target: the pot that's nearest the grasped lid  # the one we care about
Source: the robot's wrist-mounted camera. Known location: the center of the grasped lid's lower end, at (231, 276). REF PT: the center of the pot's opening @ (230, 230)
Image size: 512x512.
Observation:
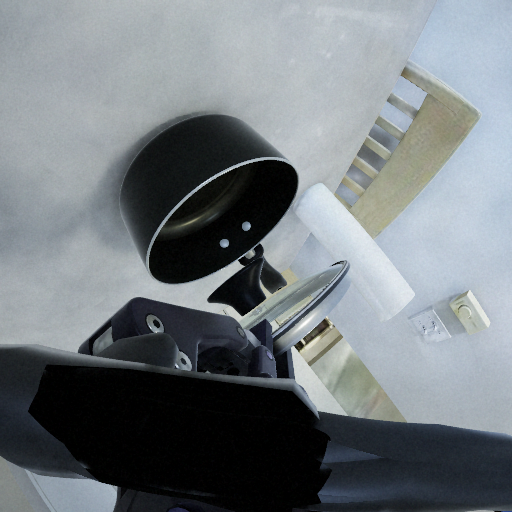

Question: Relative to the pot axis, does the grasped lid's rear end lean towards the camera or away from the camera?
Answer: away
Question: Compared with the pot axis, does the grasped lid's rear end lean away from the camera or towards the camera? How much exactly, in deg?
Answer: away, 10 degrees
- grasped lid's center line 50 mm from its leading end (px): (266, 323)
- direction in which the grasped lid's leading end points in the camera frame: [-0.60, -0.79, 0.12]
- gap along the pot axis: 35.5 mm
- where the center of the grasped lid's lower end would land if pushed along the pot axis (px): (209, 246)
